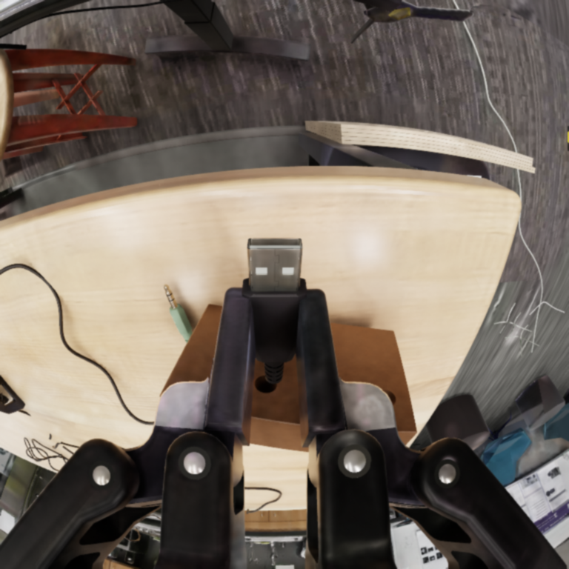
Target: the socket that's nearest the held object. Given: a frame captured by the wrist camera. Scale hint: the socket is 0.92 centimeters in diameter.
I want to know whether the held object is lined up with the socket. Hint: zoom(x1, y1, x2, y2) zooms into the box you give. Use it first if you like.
zoom(200, 290, 340, 430)
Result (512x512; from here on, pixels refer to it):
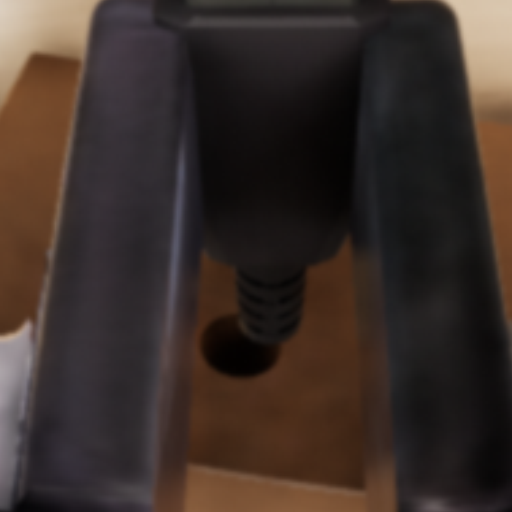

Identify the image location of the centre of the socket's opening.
(240, 345)

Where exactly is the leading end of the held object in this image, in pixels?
(270, 319)

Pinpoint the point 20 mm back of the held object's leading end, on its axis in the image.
(270, 202)

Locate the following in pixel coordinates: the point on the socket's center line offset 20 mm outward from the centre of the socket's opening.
(251, 225)

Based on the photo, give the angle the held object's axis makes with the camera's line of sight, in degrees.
30°

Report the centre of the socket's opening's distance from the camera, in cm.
11.9 cm

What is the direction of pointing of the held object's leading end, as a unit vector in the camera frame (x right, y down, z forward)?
[-0.03, 0.75, 0.66]

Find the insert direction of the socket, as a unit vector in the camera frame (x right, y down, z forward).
[-0.10, 0.84, 0.54]

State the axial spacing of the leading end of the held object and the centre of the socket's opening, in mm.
12.6 mm

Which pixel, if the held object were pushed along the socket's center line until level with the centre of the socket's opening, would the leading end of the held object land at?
(262, 389)

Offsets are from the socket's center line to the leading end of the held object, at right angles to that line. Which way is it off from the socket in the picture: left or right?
Right

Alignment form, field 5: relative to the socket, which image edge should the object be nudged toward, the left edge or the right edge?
Left edge

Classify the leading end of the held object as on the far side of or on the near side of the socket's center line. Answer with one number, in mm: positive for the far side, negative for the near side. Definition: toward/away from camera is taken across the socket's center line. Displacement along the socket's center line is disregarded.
-5.8

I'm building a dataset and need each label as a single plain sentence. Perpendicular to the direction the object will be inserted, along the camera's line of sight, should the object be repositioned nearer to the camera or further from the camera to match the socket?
It should be repositioned further from the camera.

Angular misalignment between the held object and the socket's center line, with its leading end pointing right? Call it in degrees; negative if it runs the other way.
+3

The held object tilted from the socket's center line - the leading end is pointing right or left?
Right

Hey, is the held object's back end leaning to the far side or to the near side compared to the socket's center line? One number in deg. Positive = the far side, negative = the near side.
-9
